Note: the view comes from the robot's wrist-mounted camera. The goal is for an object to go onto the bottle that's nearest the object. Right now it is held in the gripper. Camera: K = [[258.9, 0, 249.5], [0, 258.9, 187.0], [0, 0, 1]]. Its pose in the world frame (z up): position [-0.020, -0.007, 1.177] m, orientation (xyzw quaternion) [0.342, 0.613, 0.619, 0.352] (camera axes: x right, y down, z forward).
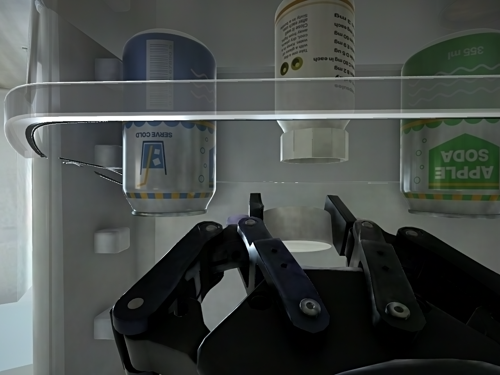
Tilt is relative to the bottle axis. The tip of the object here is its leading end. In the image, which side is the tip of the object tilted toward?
Left
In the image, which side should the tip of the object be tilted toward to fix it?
Right
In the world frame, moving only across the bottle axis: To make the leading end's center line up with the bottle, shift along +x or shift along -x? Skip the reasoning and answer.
-x
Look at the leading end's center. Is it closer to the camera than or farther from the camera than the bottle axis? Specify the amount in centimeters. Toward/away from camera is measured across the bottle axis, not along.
Can't tell exactly from this view: probably between 1.1 cm closer and 1.5 cm farther. I'd look again from closer, or from another side.
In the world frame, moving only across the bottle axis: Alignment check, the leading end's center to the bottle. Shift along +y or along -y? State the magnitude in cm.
0.3 cm +y
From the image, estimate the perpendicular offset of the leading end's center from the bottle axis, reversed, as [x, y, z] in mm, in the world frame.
[-13.6, 2.7, 0.0]
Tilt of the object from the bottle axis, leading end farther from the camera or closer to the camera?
Farther
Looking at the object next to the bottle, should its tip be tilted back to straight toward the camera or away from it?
Its tip should be tilted back toward the camera.
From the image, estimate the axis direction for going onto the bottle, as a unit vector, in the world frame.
[0.00, 0.00, -1.00]
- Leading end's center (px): (293, 216)
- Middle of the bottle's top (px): (313, 161)
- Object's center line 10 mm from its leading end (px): (294, 232)
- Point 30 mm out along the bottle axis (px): (312, 212)
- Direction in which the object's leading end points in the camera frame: [0.03, -0.93, 0.37]
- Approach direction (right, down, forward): [0.01, -1.00, -0.01]
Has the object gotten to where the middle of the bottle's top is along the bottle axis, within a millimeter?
No
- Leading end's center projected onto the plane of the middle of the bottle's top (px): (294, 162)
